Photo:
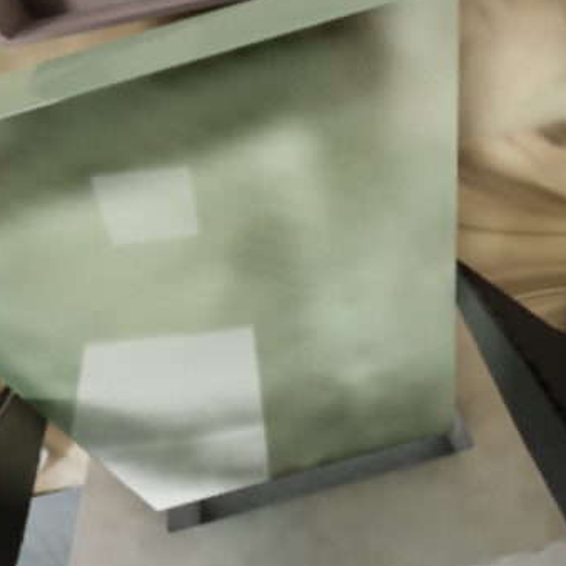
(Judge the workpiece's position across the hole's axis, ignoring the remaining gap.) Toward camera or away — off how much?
3 mm away from the camera.

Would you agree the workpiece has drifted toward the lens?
No

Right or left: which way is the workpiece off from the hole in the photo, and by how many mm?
Left, 2 mm

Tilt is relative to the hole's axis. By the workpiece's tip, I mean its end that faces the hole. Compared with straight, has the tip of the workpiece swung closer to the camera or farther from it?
farther

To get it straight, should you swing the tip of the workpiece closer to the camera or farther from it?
closer

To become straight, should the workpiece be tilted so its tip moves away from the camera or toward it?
It should be tilted so its tip moves toward the camera.
